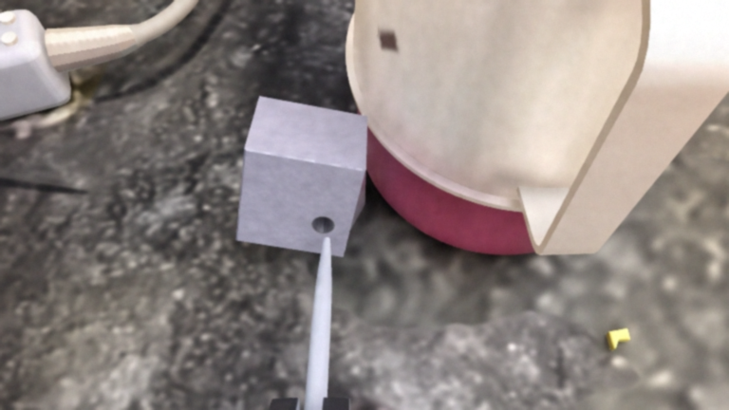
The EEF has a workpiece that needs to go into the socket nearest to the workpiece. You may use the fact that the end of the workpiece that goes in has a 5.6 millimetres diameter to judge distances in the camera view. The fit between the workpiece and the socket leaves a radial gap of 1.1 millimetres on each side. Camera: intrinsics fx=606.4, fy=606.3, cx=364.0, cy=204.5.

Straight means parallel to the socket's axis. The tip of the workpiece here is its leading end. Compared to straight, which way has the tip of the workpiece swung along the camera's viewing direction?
Toward the camera
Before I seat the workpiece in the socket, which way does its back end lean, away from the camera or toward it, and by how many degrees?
Away from the camera, by 2 degrees.
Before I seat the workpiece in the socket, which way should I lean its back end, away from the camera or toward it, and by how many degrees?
Toward the camera, by 2 degrees.
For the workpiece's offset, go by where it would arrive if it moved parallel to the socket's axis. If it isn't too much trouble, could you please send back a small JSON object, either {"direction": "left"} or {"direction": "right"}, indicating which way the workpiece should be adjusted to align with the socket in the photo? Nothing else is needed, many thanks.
{"direction": "left"}
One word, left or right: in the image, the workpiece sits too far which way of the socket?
right
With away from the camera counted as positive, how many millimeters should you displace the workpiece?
2.8 mm
